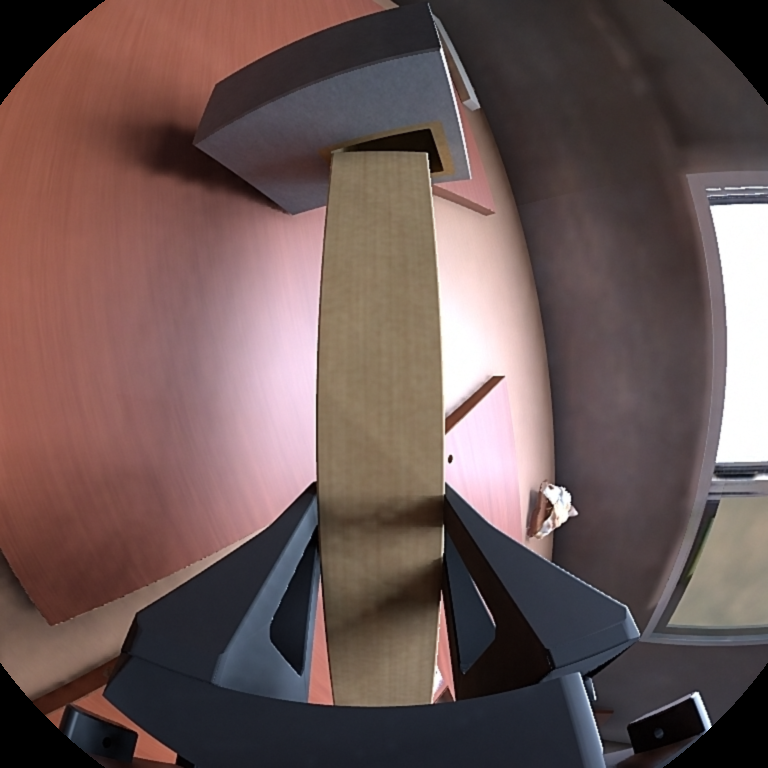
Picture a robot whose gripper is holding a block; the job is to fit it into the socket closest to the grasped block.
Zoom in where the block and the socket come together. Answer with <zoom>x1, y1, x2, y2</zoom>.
<zoom>180, 50, 600, 470</zoom>
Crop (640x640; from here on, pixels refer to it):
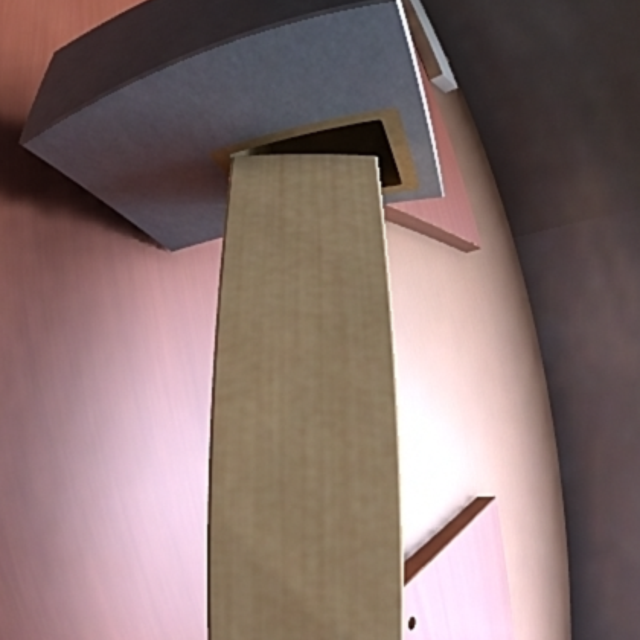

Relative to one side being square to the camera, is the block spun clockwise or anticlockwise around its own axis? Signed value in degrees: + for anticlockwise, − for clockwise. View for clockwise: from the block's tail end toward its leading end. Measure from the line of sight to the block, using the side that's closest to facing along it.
0

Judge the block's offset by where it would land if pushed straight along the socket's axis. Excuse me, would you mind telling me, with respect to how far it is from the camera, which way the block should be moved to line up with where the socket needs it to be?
Nearer the camera

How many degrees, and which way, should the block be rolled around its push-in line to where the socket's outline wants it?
20° counterclockwise.

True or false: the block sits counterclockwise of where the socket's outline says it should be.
False.

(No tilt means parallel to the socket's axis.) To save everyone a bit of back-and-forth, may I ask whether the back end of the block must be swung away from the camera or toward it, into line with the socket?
Away

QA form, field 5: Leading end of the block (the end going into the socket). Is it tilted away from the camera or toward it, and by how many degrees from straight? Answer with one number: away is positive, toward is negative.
6°

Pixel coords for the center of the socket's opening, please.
[319, 167]

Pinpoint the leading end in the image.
[304, 185]

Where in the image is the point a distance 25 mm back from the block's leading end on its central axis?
[304, 252]

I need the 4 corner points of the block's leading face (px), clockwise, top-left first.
[231, 155], [377, 155], [367, 215], [241, 216]

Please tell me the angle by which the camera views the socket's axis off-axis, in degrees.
50

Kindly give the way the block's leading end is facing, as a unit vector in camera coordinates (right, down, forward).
[-0.01, -0.99, 0.12]

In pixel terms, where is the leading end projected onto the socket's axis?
[320, 176]

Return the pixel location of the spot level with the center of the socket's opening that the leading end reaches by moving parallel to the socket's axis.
[304, 176]

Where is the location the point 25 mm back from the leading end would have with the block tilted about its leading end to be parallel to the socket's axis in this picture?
[305, 257]
